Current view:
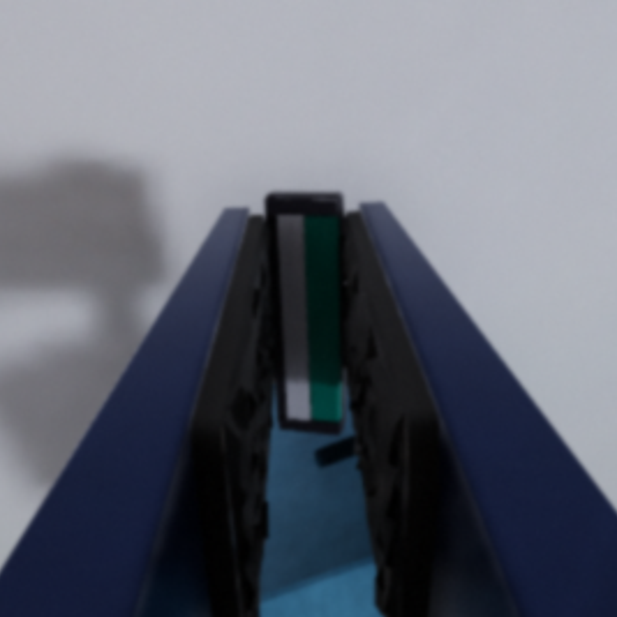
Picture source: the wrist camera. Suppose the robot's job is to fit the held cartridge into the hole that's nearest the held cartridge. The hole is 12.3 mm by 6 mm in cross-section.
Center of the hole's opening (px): (349, 447)
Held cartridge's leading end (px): (311, 426)
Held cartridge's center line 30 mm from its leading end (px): (305, 250)
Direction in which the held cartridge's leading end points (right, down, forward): [0.04, 0.93, 0.37]
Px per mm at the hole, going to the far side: 3.2
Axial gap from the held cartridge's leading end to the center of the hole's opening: 6.5 mm
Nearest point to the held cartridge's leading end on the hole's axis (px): (334, 414)
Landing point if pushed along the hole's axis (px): (326, 458)

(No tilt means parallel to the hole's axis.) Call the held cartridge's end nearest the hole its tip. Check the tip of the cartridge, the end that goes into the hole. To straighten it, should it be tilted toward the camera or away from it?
Toward the camera

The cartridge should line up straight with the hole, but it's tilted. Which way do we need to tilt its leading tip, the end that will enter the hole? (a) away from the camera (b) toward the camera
b

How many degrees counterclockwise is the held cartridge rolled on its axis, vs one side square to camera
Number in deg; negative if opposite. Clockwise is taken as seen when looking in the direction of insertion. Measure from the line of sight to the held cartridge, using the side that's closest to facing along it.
-13

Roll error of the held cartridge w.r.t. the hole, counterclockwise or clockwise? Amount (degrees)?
Clockwise, 16°

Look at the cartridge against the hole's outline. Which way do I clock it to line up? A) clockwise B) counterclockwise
B

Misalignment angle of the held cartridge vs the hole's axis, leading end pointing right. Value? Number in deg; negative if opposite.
-19

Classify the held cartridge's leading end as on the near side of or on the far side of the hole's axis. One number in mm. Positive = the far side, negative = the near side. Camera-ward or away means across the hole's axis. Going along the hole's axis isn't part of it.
-0.1
